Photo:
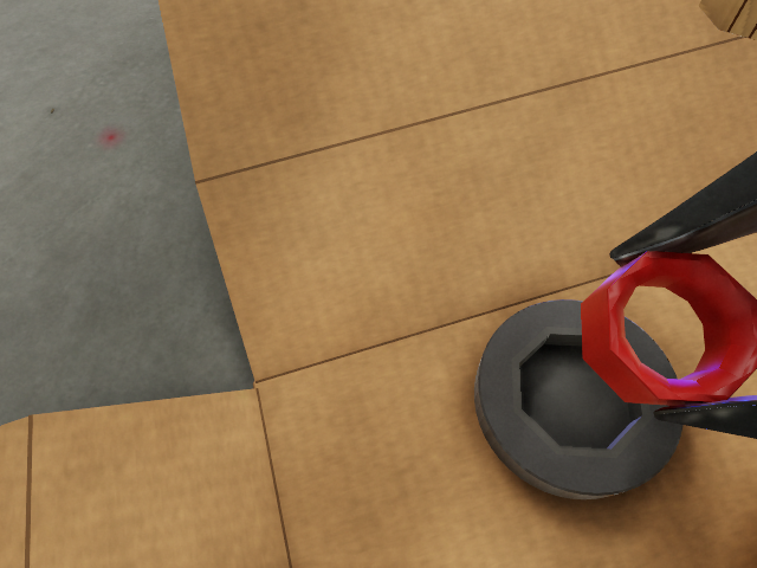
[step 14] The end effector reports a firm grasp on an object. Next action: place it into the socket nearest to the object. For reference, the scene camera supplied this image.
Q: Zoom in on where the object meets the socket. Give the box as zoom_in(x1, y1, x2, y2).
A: zoom_in(417, 190, 757, 530)
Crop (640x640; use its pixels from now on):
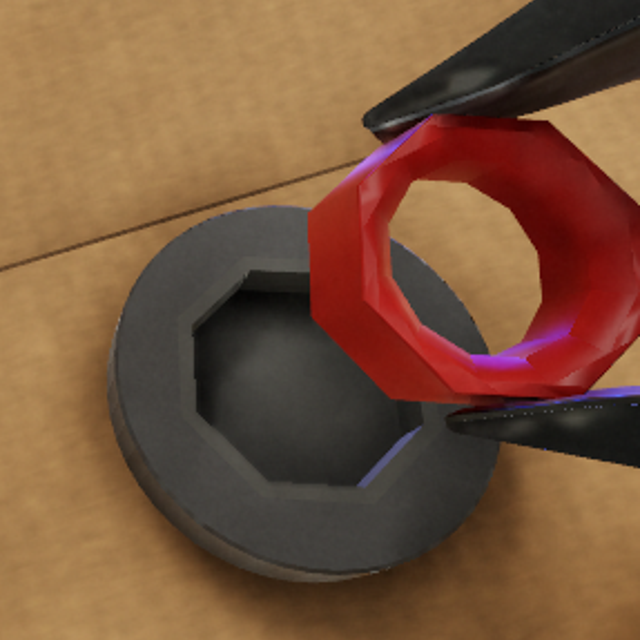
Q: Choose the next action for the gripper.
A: Swing the object's top 3.7 degrees left and 12.4 degrees up in the image, pivoting on its lower end. Shift the object 8.1 mm left and 3.7 mm down in the image. Then guide it straight in.
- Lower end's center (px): (435,273)
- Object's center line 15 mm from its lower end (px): (504,251)
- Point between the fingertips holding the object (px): (409,274)
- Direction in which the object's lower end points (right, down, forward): [-0.01, 0.26, 0.97]
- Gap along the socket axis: 31.5 mm
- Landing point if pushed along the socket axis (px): (353,348)
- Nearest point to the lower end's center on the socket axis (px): (376,302)
